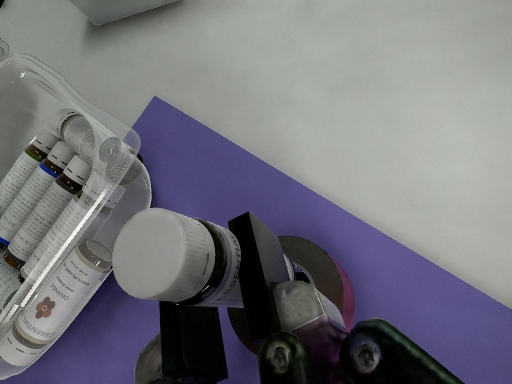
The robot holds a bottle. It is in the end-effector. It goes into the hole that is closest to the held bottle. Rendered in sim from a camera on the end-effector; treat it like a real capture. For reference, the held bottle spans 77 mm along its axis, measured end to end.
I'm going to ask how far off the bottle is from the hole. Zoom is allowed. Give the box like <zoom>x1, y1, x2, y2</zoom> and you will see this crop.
<zoom>110, 124, 370, 384</zoom>
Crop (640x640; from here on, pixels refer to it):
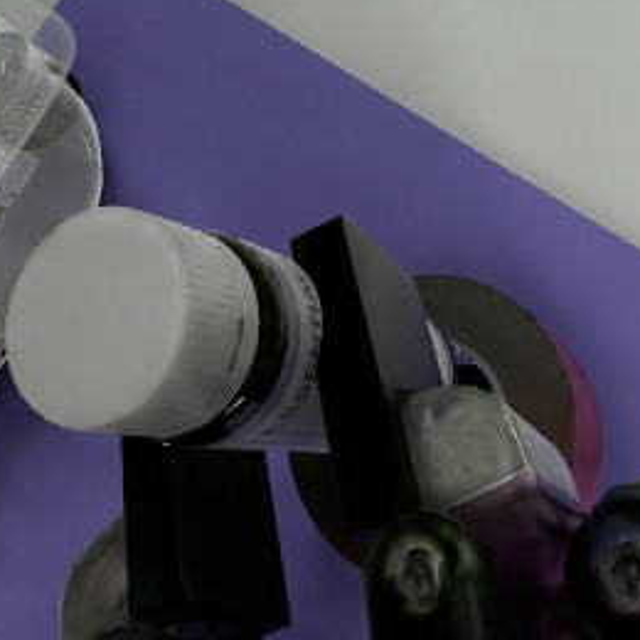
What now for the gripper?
Swing the bottle's rear end 3° up in the image, pivoting on its leading end. Shift the bottle 0.0056 m down in the image and 0.0044 m toward the camera. Then guide it straight in.
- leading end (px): [392, 379]
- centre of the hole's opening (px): [424, 425]
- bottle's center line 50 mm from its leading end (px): [235, 345]
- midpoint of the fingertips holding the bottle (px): [269, 298]
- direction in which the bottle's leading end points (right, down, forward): [0.40, 0.27, 0.88]
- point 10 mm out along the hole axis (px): [402, 419]
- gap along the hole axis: 0.0083 m
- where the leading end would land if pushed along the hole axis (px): [410, 385]
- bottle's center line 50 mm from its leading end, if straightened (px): [237, 324]
